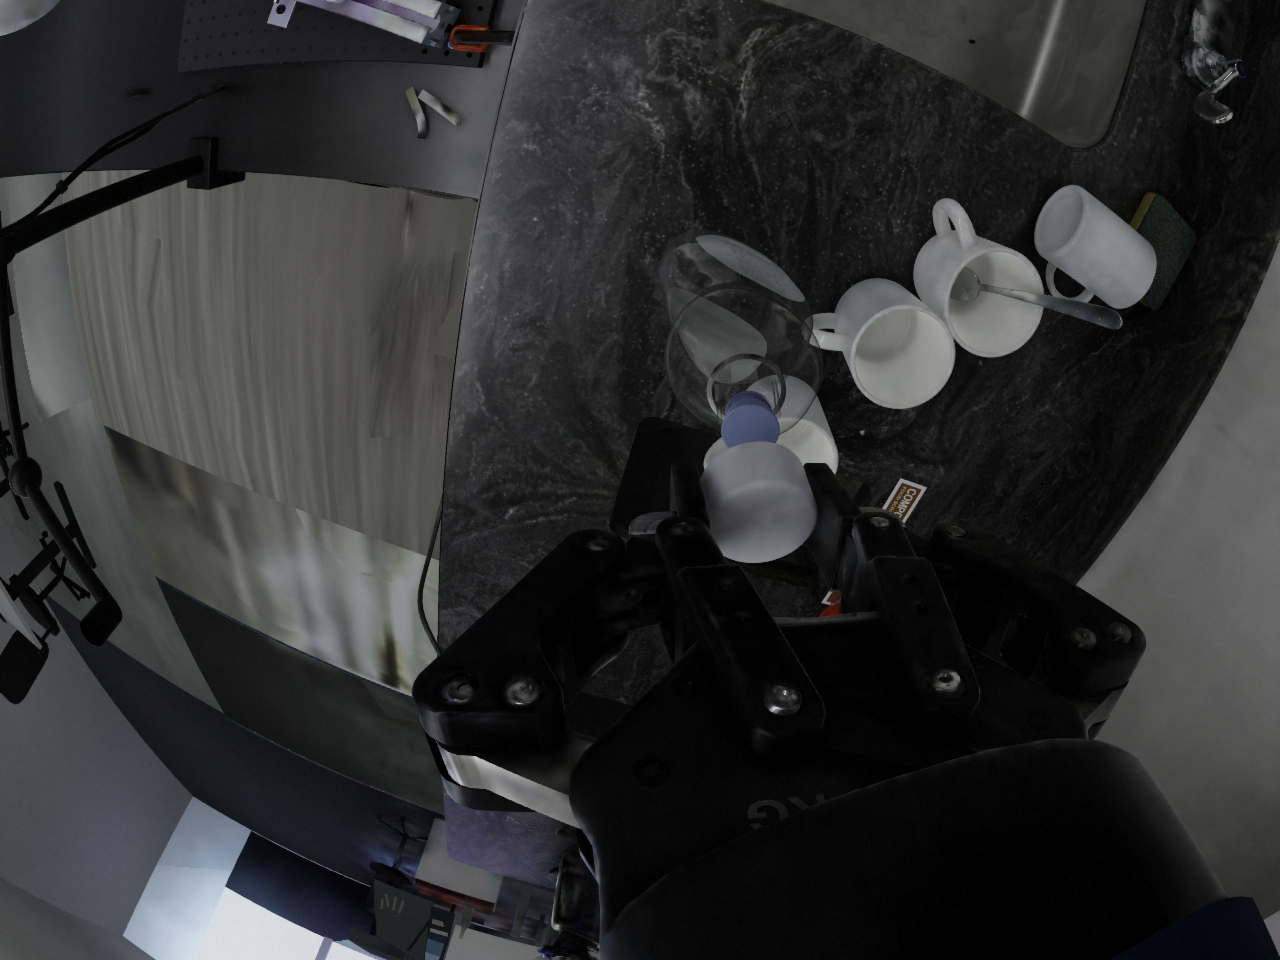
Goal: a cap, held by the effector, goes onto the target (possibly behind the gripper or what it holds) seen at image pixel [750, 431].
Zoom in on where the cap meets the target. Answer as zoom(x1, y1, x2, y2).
zoom(650, 380, 890, 620)
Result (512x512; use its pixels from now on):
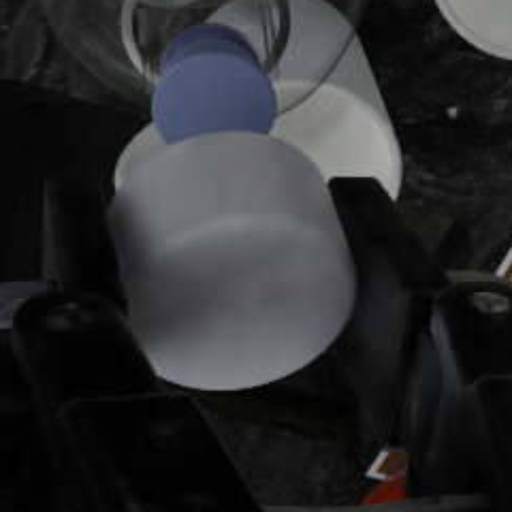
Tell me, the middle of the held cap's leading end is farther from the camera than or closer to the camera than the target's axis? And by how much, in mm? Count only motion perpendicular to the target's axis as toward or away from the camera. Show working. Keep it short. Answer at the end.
Leading end at x=218, y=223, target at x=214, y=110
Gap along the axis ≈ 35.5 mm
Pushed straight on, it lands at x=211, y=100
Its miss has a component of 9.8 px closer to the camera
Scale that way ≈ 5.38 px/mm
Offset = 9.8 / 5.38 = 1.8 mm
Answer: 1.8 mm closer
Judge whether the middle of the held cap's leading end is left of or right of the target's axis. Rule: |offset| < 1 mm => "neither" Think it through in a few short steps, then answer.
Leading end at x=218, y=223, target at x=214, y=110
Gap along the axis ≈ 35.5 mm
Pushed straight on, it lands at x=211, y=100
Its miss has a component of 2.5 px left
Scale that way ≈ 6.1 px/mm
Offset = 2.5 / 6.1 = 0.4 mm
Answer: neither
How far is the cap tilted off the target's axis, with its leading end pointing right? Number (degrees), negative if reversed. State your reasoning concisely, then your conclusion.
Leading end at x=218, y=223
10 mm back along its center line: x=231, y=272
If it were straight, that would be at x=220, y=266
The difference has a component of 10.3 px right
At about 7.54 px/mm, that's 10.3 / 7.54 = 1.4 mm
Its back end leans asin(1.4 / 10) = 8° that way, so its leading end points left
Answer: -8
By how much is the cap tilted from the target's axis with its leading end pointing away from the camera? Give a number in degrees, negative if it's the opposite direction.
-7
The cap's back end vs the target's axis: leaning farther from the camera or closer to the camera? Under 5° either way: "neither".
farther
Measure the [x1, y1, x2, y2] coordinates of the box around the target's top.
[151, 53, 276, 164]
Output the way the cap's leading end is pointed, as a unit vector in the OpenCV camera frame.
[-0.02, -0.64, 0.77]
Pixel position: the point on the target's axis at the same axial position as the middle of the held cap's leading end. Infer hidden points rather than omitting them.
x=221, y=234
